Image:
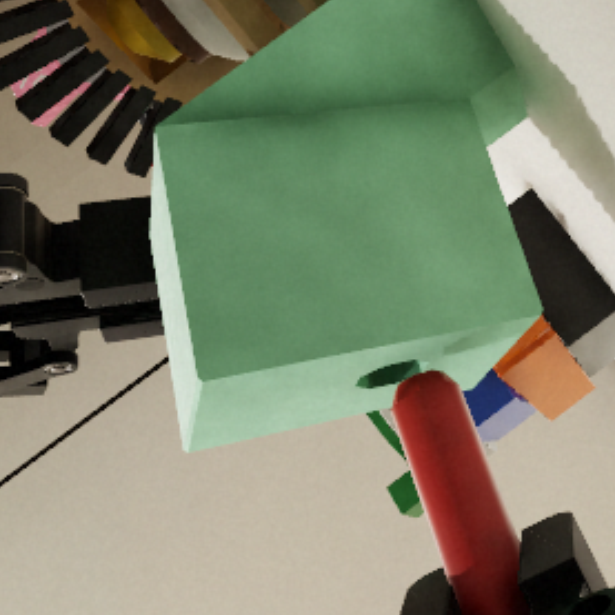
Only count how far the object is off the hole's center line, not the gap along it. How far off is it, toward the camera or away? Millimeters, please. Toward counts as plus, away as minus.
+2.7 mm

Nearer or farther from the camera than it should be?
nearer

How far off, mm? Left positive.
-3.6 mm

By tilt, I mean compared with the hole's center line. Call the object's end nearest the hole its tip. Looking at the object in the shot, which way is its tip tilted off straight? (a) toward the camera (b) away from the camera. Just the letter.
b

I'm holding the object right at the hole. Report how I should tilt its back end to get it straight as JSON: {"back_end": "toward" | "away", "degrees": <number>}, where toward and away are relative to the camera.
{"back_end": "away", "degrees": 4}

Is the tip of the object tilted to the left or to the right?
The tip is tilted to the left.

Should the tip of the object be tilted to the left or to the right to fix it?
The tip should be tilted to the right.
